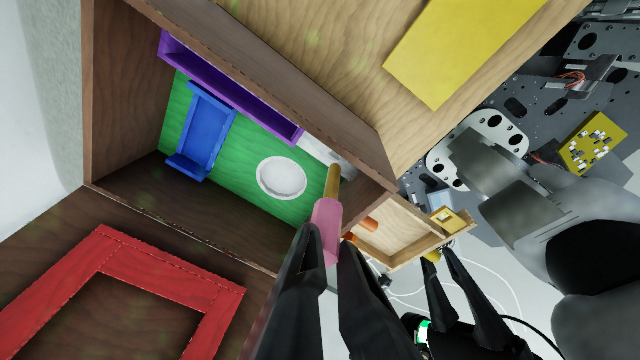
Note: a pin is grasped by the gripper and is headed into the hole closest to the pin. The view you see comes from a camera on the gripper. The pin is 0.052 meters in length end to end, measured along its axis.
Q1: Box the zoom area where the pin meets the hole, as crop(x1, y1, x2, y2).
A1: crop(280, 120, 380, 220)
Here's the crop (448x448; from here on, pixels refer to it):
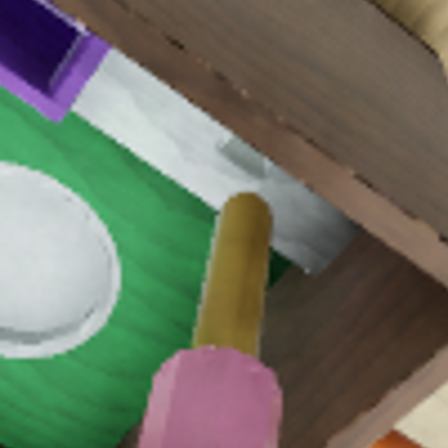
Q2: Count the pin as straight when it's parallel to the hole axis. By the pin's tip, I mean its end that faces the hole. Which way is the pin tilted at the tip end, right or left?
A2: Right
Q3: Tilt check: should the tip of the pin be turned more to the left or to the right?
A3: left
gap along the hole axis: 20.9 mm
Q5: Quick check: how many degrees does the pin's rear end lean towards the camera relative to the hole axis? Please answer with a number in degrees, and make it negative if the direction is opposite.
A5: -8
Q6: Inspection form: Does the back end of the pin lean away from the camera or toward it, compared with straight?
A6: The back end leans 8° away from the camera.
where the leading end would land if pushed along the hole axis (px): [255, 127]
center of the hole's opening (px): [259, 144]
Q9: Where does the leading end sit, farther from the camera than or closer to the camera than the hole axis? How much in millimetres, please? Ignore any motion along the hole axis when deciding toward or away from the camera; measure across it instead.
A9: closer, 2.4 mm
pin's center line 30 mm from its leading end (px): [217, 394]
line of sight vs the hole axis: 25°
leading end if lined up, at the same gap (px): [253, 219]
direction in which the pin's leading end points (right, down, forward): [0.15, -0.64, 0.75]
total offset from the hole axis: 2.5 mm
